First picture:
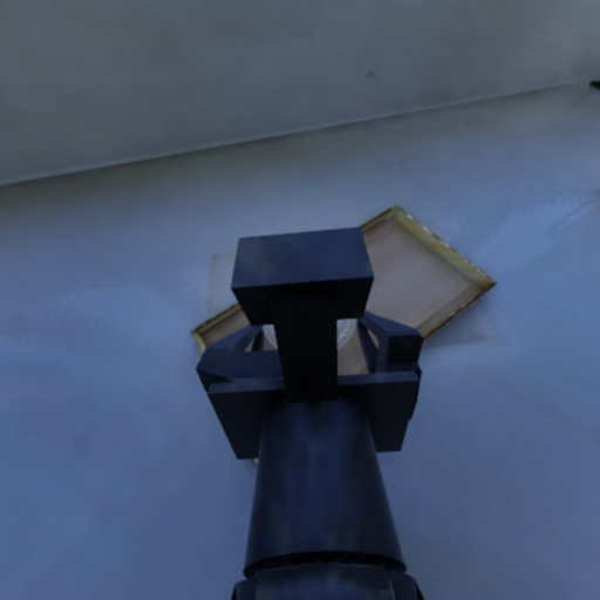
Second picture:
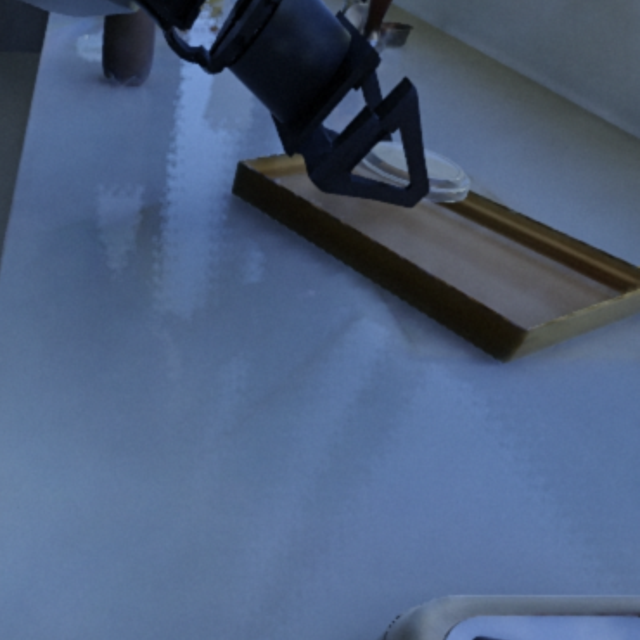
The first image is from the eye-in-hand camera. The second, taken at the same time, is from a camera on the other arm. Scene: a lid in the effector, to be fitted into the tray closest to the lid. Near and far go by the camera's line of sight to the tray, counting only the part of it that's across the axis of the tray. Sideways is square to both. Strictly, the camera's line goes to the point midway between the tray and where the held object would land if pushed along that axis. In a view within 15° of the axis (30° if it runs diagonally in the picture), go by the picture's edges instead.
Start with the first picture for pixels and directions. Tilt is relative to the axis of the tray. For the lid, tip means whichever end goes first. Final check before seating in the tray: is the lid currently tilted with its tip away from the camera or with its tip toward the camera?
It is tilted with its tip 6° toward the camera.
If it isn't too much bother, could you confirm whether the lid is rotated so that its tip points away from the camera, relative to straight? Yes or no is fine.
No
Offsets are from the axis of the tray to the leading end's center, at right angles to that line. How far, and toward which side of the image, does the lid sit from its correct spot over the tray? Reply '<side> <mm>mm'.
left 32.5mm
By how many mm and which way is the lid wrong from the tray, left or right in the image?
32.5 mm left
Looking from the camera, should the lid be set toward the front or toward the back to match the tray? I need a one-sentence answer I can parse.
It should be set toward the back.
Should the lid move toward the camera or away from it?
away
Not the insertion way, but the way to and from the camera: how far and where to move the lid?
13.1 mm farther from the camera
